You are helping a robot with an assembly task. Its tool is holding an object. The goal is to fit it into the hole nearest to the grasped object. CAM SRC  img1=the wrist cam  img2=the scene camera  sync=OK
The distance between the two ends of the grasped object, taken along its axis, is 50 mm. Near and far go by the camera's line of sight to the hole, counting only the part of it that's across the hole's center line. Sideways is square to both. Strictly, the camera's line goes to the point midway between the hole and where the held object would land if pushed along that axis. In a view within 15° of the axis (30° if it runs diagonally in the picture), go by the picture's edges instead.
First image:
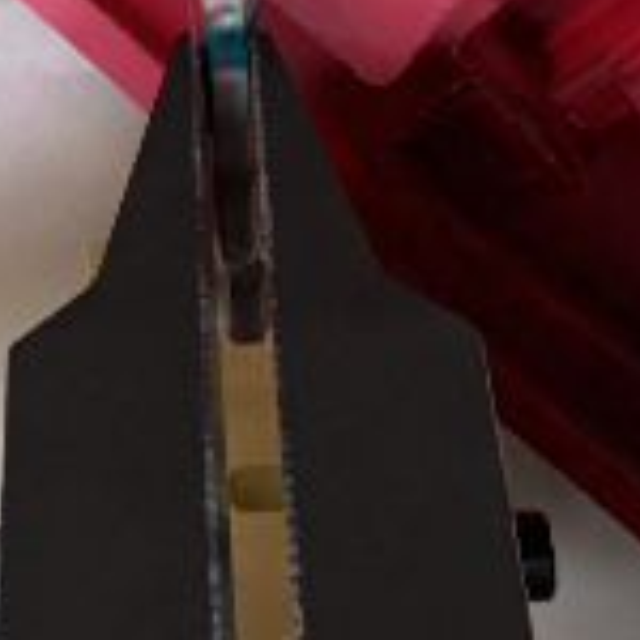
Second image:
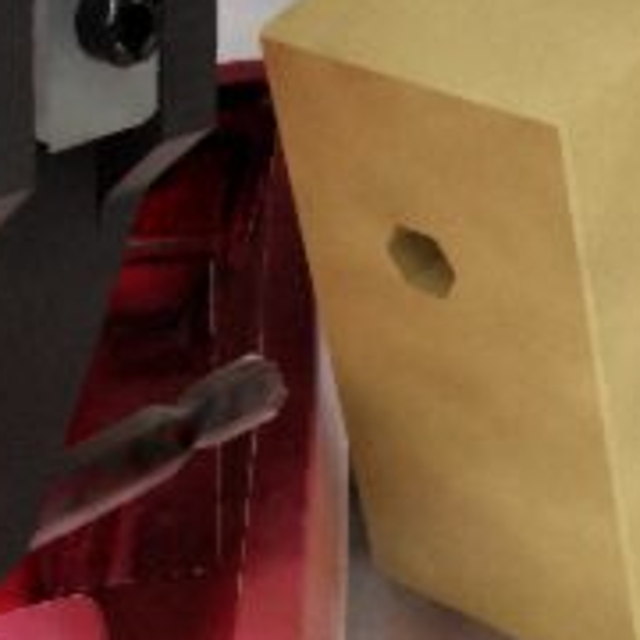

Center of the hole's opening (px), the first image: [259, 488]
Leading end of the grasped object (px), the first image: [246, 327]
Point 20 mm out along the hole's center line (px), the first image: [244, 304]
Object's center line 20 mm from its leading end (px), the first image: [236, 163]
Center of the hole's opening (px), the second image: [421, 262]
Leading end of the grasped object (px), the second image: [267, 382]
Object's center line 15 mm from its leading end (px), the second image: [120, 456]
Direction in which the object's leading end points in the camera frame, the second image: [0.72, -0.31, 0.62]
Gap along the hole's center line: 18.0 mm
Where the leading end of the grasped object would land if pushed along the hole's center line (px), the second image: [420, 257]
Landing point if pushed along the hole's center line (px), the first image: [260, 491]
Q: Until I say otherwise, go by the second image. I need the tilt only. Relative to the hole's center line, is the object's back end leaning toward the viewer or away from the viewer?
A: Toward
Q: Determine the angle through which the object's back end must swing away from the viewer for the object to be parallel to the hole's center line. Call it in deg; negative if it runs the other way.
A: 9
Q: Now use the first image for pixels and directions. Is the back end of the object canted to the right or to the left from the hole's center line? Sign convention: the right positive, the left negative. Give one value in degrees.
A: 1
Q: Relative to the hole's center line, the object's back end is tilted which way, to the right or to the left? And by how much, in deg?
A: 1 degree right
